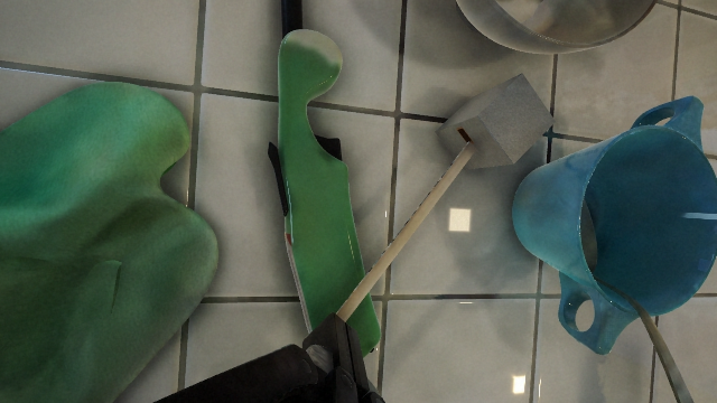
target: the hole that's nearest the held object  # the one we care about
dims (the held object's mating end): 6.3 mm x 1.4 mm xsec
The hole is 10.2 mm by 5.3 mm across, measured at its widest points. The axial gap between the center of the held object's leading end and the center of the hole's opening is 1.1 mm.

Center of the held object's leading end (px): x=472, y=145
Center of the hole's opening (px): x=465, y=136
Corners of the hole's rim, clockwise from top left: x=457, y=129, x=462, y=128, x=473, y=142, x=467, y=143
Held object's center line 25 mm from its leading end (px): x=447, y=178
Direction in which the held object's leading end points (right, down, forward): [0.62, -0.75, 0.21]
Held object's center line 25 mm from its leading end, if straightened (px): x=442, y=175
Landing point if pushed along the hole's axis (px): x=474, y=144

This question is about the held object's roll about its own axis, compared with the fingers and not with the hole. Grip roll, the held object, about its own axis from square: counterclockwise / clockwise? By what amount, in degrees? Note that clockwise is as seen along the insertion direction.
Can't tell exactly from this view: probably between 13.0° clockwise and 31.0° counterclockwise. I'd look again from closer, or from another side.

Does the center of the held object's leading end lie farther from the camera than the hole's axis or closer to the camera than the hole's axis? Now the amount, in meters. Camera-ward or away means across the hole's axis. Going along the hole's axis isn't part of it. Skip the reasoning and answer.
0.001 m closer

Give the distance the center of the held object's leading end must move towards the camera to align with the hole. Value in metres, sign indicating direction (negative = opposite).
-0.001

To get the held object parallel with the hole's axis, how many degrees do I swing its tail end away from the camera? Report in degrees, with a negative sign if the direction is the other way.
2.3

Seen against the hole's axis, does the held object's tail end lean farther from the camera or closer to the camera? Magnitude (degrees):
2.3° closer

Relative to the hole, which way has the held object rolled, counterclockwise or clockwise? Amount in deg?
Can't tell exactly from this view: probably between 8.0° clockwise and 35.0° counterclockwise. I'd look again from closer, or from another side.

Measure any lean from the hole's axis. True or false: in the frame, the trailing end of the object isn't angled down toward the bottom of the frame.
False
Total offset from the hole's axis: 0.007 m
